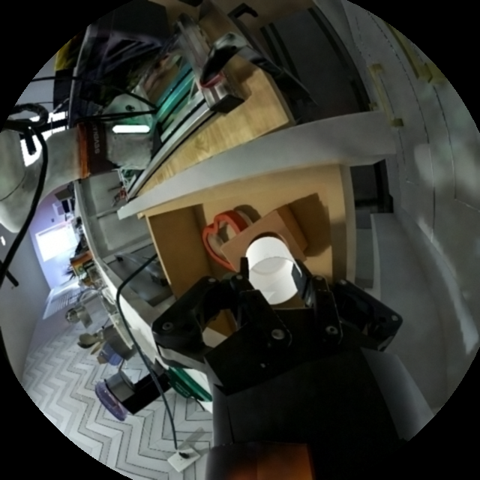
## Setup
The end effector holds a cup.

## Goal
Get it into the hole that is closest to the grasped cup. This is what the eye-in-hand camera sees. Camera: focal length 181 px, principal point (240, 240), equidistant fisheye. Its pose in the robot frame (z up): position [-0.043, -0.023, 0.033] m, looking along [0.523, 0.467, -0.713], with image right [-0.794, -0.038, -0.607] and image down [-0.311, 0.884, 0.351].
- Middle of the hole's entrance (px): (268, 253)
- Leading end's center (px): (267, 256)
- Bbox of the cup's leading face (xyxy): [246, 236, 287, 273]
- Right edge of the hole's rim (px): (289, 253)
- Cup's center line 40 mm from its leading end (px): (272, 277)
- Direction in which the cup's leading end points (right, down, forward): [0.02, -0.36, 0.93]
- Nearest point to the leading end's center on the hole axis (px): (270, 255)
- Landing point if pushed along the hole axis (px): (265, 254)
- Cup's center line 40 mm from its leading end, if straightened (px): (275, 266)
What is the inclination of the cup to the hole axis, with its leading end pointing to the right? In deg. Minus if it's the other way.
+2
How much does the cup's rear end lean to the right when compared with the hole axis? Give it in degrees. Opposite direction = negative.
-2
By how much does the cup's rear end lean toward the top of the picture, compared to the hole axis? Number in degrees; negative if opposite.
-14
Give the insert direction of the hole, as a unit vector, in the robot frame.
[0.57, 0.35, -0.74]
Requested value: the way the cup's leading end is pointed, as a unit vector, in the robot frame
[0.59, 0.11, -0.80]
